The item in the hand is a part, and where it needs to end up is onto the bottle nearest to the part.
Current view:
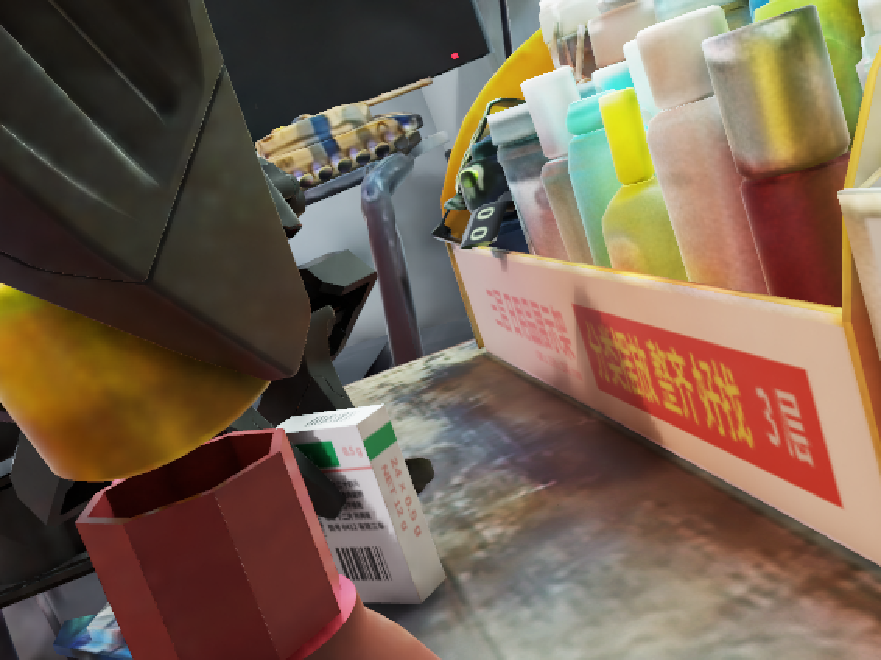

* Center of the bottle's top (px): (184, 473)
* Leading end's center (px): (176, 401)
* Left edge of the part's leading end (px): (60, 469)
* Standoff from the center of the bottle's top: 9.0 mm
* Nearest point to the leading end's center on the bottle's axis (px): (158, 409)
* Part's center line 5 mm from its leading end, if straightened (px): (162, 366)
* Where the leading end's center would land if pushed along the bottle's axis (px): (201, 464)

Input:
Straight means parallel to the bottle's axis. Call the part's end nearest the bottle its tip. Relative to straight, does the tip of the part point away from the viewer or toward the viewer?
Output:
away

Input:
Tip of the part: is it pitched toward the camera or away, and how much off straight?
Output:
Away, 13.4°

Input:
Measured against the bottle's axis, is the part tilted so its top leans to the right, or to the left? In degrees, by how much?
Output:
Left, 10.4°

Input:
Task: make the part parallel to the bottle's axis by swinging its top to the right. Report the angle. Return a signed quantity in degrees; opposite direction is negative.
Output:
10.4

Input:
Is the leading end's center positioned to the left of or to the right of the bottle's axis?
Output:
Right

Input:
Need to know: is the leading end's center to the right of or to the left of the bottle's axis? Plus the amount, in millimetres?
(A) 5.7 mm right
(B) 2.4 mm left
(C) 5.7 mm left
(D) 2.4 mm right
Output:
D
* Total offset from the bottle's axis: 2.6 mm
